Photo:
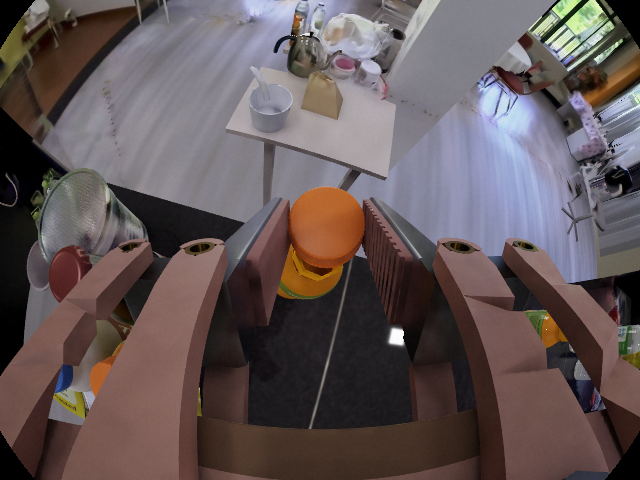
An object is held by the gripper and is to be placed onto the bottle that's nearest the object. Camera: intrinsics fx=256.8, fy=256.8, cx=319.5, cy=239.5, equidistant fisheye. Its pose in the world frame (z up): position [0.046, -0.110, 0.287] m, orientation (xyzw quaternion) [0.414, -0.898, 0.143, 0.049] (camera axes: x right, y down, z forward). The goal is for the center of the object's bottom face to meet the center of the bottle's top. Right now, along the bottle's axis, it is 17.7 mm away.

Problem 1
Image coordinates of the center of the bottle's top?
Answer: (321, 252)
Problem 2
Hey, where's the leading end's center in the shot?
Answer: (326, 232)
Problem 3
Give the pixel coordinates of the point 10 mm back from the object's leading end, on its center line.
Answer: (326, 226)
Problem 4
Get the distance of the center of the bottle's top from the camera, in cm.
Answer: 13.0 cm
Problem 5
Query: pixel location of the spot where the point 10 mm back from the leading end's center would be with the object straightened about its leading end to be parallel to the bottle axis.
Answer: (332, 226)
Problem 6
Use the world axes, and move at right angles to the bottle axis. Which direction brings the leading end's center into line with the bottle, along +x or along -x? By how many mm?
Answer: 6 mm -x
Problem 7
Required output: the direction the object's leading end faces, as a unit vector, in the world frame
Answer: [-0.15, -0.17, -0.97]
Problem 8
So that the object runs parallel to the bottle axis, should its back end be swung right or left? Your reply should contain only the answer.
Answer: Right
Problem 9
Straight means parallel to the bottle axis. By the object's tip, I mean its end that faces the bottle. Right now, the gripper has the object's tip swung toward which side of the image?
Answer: Right
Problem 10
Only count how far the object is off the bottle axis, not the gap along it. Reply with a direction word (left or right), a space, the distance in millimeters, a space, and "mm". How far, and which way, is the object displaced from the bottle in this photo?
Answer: left 2 mm
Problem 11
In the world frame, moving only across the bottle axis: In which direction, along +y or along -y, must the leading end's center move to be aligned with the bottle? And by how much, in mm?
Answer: 3 mm +y
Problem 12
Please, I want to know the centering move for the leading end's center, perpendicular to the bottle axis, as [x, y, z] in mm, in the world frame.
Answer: [-5.6, 2.9, 0.0]
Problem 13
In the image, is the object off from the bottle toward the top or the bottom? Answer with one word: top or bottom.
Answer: top
